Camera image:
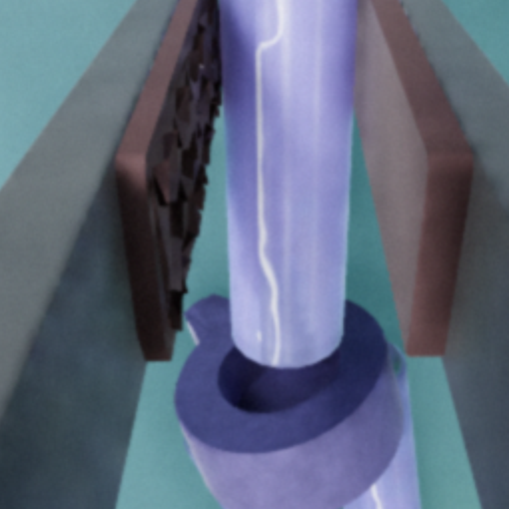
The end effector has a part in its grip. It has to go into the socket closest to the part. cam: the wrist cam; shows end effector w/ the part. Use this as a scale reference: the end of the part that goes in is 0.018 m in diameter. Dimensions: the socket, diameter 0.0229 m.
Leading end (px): (287, 333)
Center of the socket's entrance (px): (279, 362)
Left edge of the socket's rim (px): (217, 385)
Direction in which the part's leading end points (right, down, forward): [-0.02, 0.92, 0.40]
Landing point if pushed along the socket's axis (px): (303, 384)
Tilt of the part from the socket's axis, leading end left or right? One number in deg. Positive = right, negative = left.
-14
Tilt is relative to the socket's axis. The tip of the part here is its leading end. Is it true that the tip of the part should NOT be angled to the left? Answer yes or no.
yes
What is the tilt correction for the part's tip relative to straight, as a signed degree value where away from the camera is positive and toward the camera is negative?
-4°
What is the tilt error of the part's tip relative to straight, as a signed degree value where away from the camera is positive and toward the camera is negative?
+4°
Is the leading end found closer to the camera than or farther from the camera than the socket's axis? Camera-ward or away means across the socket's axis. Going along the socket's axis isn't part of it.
Closer
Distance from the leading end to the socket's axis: 8 mm
